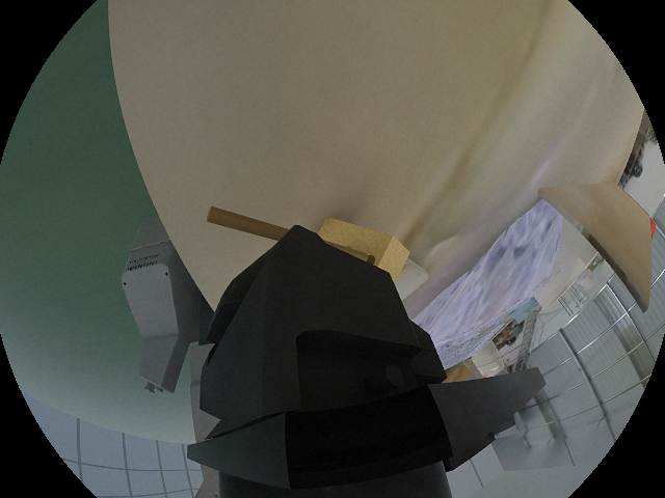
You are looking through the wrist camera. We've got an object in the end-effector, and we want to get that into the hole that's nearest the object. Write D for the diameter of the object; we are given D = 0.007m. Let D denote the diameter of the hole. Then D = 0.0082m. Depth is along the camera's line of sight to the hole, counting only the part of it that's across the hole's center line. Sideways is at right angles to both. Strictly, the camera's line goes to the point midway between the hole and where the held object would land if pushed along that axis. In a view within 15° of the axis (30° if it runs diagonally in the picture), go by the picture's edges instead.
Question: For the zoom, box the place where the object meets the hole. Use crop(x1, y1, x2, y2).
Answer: crop(300, 190, 410, 300)
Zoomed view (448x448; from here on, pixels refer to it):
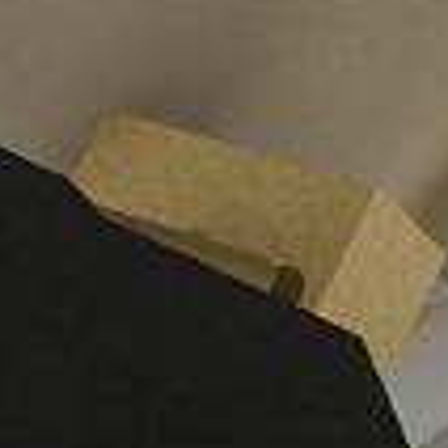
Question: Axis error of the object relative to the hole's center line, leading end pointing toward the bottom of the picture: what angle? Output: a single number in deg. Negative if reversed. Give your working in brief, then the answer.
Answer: Leading end at (258, 277)
10 mm back along its center line: (215, 264)
If it were straight, that would be at (222, 252)
The difference has a component of 14.1 px toward the bottom of the picture
At about 6.67 px/mm, that's 14.1 / 6.67 = 2.1 mm
Its tail end leans asin(2.1 / 10) = 12° that way, so its leading end points toward the top of the picture
So: -12
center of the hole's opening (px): (282, 288)
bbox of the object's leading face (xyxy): [242, 255, 275, 299]
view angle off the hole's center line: 39°
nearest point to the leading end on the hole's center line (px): (270, 280)
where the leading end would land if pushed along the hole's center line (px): (270, 285)
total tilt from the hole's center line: 12°
